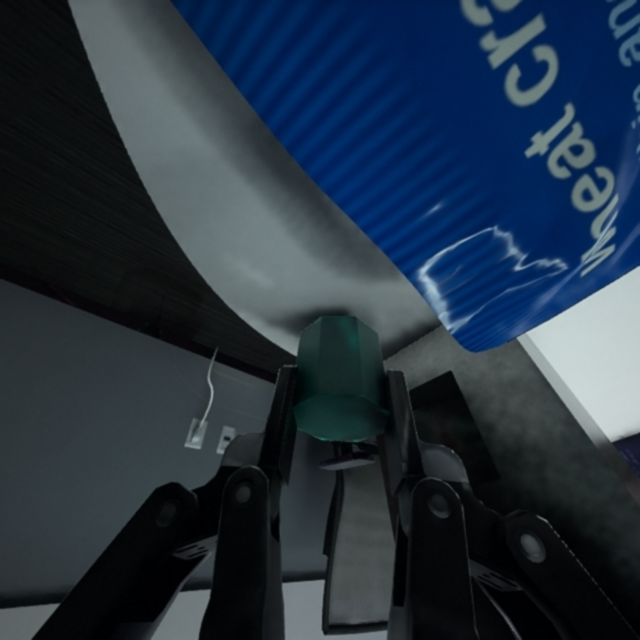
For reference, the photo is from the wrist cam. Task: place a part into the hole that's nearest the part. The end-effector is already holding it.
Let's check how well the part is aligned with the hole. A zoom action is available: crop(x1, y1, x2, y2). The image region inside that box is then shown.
crop(230, 290, 530, 590)
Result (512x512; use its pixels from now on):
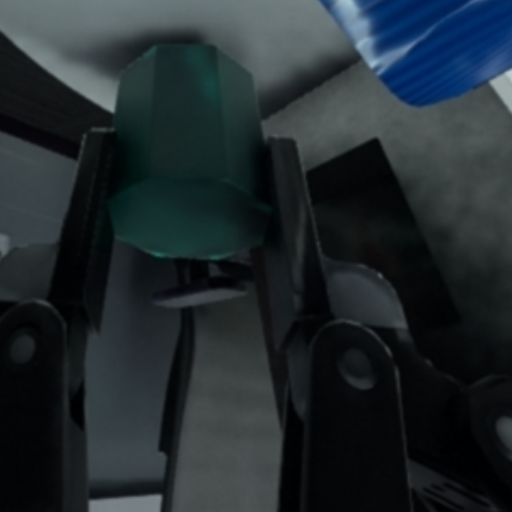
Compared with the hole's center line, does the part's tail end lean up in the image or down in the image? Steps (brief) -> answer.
Leading end at [233, 178]
30 mm back along its center line: [152, 130]
If it were straight, that would be at [146, 145]
The difference has a component of 16.0 px up in the image
At about 4.17 px/mm, that's 16.0 / 4.17 = 3.8 mm
Its tail end leans asin(3.8 / 30) = 7° that way, so its leading end points down in the image
So: Up
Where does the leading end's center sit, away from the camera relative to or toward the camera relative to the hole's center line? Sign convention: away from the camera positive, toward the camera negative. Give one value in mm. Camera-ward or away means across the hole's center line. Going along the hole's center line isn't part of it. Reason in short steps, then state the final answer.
Leading end at [233, 178], hole at [340, 242]
Gap along the axis ≈ 24.2 mm
Pushed straight in, it lands at [290, 200]
Its miss has a component of 58.4 px away from the camera
Scale that way ≈ 3.15 px/mm
Offset = 58.4 / 3.15 = 18.5 mm
So: +18.5
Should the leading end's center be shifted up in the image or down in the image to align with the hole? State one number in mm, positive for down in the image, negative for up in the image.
+6.2
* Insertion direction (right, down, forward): [0.79, 0.40, 0.46]
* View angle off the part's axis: 47°
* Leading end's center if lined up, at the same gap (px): [279, 221]
